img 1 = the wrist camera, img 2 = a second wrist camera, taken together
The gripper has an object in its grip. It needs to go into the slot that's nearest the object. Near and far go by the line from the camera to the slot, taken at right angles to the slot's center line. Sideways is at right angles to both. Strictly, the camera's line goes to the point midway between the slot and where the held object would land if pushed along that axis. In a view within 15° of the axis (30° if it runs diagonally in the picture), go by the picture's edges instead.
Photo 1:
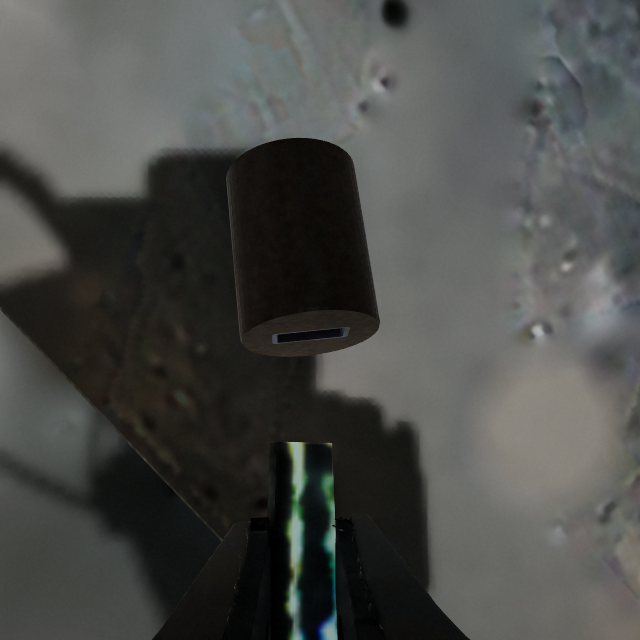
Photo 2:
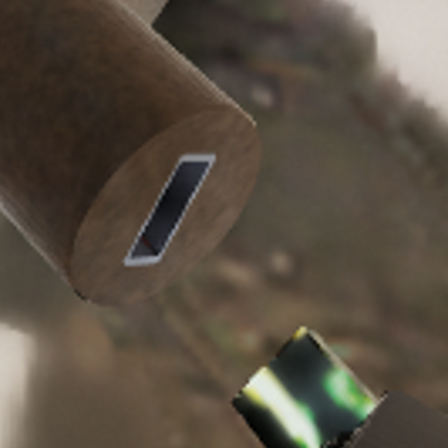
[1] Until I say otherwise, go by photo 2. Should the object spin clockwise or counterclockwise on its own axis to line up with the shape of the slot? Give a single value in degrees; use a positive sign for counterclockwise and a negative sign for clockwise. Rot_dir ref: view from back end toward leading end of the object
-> 20

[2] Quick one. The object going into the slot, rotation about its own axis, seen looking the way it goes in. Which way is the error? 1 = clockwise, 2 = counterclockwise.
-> 1

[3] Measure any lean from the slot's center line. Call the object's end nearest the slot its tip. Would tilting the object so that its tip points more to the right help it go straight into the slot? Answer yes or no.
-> no

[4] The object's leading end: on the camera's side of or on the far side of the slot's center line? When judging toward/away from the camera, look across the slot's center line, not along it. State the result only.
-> far side

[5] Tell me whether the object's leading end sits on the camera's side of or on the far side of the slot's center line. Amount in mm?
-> 1.6 mm to the far side

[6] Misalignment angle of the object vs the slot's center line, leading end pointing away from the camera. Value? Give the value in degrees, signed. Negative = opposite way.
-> -6

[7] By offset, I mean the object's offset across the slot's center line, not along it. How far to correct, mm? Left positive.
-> -3.4 mm

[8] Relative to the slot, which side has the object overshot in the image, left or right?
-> Left
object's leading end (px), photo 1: (301, 443)
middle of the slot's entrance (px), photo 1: (310, 335)
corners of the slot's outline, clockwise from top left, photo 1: (277, 334), (345, 327), (342, 336), (277, 343)
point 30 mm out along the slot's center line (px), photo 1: (334, 519)
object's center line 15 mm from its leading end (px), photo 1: (301, 542)
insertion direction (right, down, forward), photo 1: [-0.12, -0.93, 0.34]
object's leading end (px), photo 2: (272, 366)
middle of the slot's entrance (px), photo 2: (169, 210)
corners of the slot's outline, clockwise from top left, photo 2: (180, 161), (211, 161), (159, 256), (128, 258)
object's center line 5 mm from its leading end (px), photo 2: (308, 408)
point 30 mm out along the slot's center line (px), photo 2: (388, 428)
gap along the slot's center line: 17.8 mm
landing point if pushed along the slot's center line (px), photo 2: (151, 241)
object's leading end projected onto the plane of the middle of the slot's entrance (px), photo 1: (289, 337)

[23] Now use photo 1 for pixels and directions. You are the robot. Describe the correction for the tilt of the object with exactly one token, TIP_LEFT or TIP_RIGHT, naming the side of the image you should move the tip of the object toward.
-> TIP_LEFT

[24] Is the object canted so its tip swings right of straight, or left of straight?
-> Right
